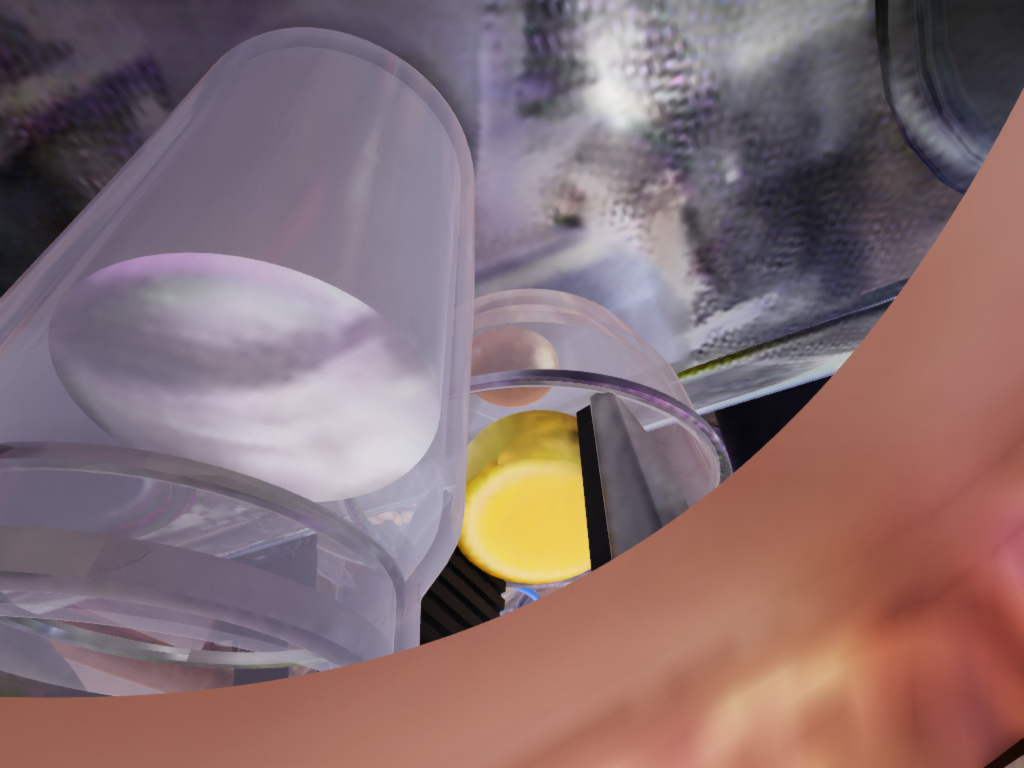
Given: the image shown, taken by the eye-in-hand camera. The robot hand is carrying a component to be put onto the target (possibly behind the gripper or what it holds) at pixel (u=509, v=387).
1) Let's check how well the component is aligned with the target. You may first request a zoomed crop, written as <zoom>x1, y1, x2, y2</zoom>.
<zoom>400, 240, 760, 600</zoom>
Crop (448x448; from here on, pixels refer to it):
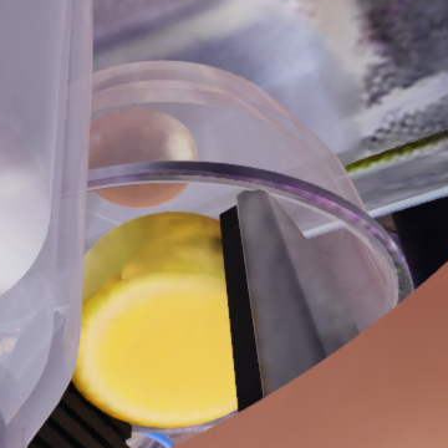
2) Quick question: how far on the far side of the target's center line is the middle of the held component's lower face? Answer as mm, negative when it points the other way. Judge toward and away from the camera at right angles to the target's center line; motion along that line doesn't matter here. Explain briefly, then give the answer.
Leading end at (169, 291), target at (136, 183)
Gap along the axis ≈ 32.1 mm
Pushed straight on, it lands at (164, 150)
Its miss has a component of 32.1 px nearer to the camera
Scale that way ≈ 3.56 px/mm
Offset = 32.1 / 3.56 = 9.0 mm
So: -9.0
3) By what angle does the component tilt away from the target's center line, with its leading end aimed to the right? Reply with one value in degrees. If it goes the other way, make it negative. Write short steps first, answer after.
Leading end at (169, 291)
10 mm back along its center line: (172, 336)
If it were straight, that would be at (171, 347)
The difference has a component of 0.8 px to the right
At about 6.73 px/mm, that's 0.8 / 6.73 = 0.1 mm
Its tail end leans asin(0.1 / 10) = 1° that way, so its leading end points to the left
So: -1
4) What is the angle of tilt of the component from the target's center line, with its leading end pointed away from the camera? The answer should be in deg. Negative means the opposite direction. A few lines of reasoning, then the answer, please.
Leading end at (169, 291)
10 mm back along its center line: (172, 336)
If it were straight, that would be at (171, 347)
The difference has a component of 9.0 px nearer to the camera
At about 3.46 px/mm, that's 9.0 / 3.46 = 2.6 mm
Its tail end leans asin(2.6 / 10) = 15° that way, so its leading end points further from the camera
So: 15
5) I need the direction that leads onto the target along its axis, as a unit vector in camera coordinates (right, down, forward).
[0.00, -0.73, 0.68]
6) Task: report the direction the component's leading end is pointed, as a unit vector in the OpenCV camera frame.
[-0.01, -0.53, 0.85]
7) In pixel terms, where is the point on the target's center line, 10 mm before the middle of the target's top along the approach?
(136, 221)
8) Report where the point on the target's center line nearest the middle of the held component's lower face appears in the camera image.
(136, 322)
